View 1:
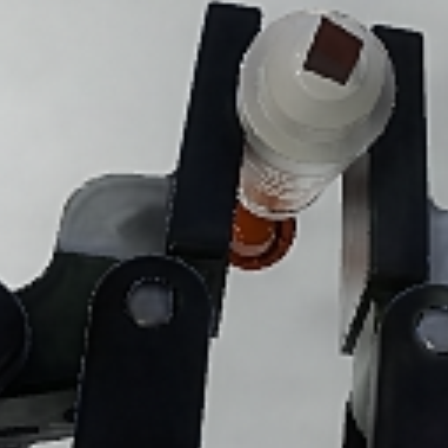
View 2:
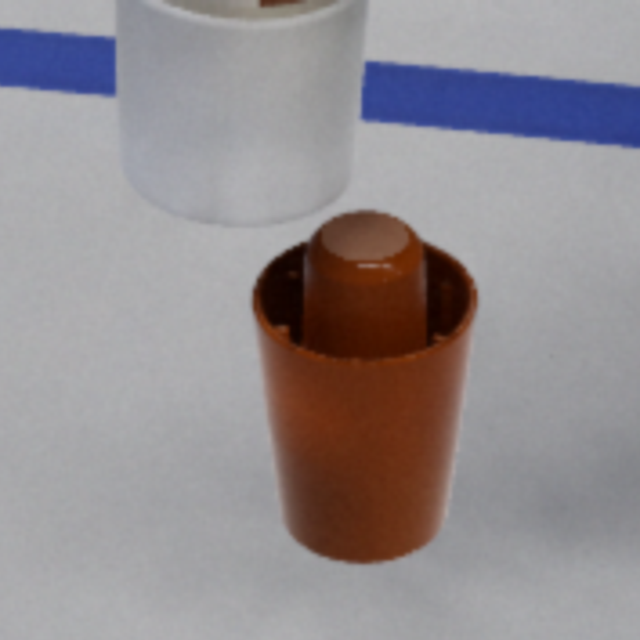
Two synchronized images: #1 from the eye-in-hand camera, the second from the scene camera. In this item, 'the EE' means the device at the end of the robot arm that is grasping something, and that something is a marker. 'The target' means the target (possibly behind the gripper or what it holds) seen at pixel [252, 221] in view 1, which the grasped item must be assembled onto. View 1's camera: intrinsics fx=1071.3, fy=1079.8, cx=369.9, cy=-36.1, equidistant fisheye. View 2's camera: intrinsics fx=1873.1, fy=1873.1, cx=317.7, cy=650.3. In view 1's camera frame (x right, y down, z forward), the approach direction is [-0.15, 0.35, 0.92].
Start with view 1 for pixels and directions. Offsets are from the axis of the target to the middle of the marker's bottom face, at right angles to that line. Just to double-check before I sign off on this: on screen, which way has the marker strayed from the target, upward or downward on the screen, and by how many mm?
Upward, 9.0 mm
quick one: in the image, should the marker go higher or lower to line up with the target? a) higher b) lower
b
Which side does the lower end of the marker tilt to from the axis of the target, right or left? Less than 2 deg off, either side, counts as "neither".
neither
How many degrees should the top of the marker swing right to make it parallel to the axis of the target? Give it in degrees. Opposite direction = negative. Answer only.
1
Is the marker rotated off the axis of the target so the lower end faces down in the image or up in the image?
Up
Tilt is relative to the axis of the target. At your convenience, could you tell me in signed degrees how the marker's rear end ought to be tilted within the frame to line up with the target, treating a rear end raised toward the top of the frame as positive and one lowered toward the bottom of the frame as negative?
+4°
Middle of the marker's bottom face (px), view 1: x=276, y=172
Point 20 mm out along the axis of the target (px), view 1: x=258, y=208
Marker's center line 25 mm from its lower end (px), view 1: x=283, y=157
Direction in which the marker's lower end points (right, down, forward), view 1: [-0.13, 0.29, 0.95]
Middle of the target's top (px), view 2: x=364, y=236
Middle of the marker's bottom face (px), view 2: x=237, y=161
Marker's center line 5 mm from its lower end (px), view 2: x=238, y=102
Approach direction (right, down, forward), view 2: [0.01, 0.68, 0.73]
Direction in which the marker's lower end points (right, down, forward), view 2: [-0.06, 0.68, 0.73]
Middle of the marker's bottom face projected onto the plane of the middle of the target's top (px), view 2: x=240, y=224
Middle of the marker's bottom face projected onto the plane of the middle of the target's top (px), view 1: x=274, y=177
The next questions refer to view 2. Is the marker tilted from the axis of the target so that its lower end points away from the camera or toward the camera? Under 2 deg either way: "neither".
neither
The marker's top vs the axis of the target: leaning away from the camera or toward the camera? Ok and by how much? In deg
0 deg
